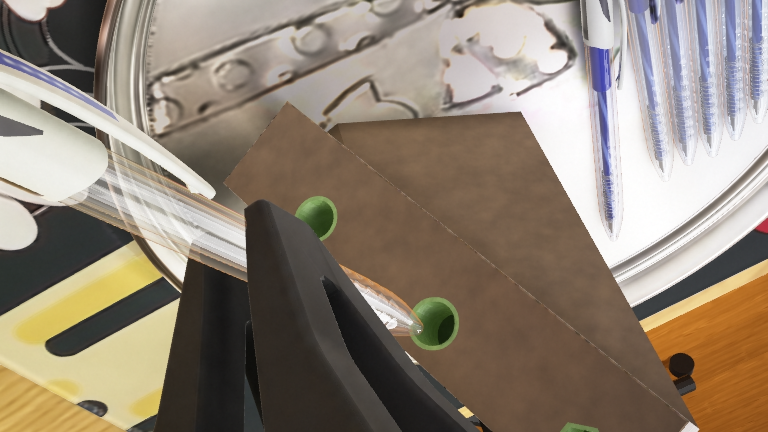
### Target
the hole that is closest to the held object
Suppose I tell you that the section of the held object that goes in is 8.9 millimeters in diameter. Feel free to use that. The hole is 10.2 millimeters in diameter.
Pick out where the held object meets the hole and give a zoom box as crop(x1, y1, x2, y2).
crop(350, 272, 510, 432)
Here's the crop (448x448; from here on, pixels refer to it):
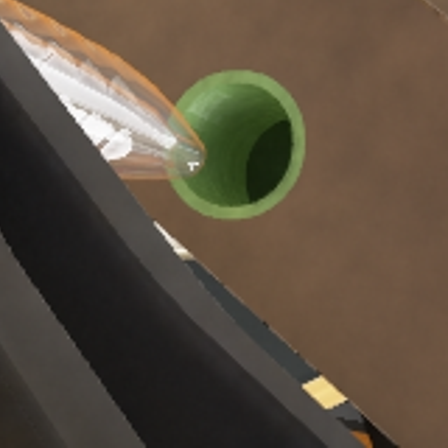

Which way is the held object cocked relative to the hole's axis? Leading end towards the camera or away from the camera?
towards

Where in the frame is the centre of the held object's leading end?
x=185, y=156

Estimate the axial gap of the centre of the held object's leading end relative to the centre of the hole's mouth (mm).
6.8

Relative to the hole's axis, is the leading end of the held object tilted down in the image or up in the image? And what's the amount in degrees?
1° down

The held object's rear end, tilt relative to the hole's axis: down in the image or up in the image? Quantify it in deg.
1° up

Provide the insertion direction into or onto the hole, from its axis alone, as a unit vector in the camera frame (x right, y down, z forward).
[0.39, 0.27, 0.88]

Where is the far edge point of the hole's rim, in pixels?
x=179, y=121

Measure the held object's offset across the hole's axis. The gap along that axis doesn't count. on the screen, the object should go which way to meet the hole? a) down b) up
b

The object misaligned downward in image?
Yes

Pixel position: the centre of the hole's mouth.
x=233, y=144

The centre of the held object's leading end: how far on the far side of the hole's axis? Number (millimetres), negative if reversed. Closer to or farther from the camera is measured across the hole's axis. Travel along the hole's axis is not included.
0.6

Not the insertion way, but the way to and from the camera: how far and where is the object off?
0.6 mm too far from the camera

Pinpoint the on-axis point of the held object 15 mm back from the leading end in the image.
x=100, y=116

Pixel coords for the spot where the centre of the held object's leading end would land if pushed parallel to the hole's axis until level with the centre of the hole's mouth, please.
x=215, y=168
